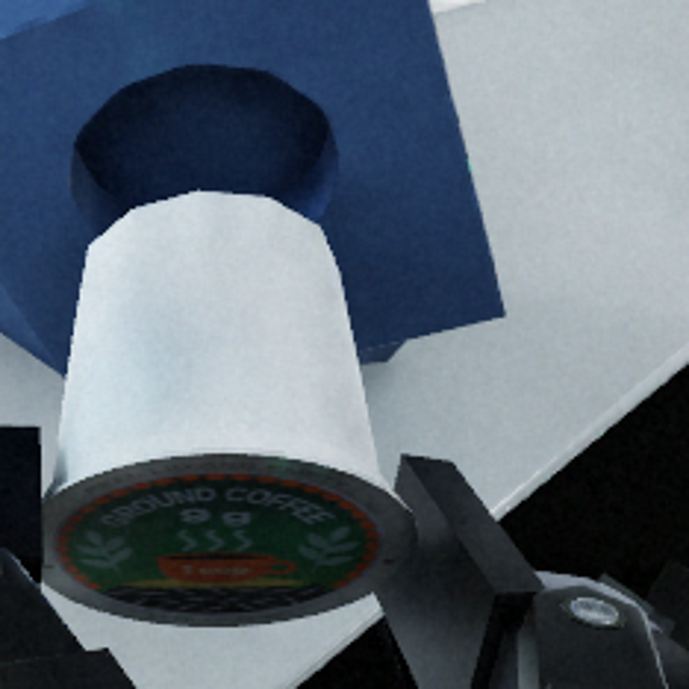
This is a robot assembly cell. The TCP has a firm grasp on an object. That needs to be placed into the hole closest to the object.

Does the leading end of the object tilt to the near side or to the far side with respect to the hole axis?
Near side

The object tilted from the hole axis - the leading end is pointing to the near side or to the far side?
Near side

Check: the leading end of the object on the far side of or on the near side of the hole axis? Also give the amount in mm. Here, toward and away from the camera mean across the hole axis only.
7.4 mm to the far side

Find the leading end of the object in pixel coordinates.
[207, 273]

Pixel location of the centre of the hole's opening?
[202, 176]

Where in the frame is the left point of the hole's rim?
[68, 184]

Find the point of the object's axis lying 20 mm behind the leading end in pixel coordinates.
[210, 387]

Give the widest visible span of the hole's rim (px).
272

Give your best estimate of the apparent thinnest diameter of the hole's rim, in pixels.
206

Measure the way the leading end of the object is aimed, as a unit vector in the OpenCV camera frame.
[0.05, -0.86, 0.50]

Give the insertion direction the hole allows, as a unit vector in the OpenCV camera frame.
[0.06, -0.80, 0.59]

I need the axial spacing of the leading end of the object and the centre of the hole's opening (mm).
12.7

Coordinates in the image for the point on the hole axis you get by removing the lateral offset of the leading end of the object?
[204, 236]

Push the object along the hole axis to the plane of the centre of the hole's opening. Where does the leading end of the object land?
[205, 213]
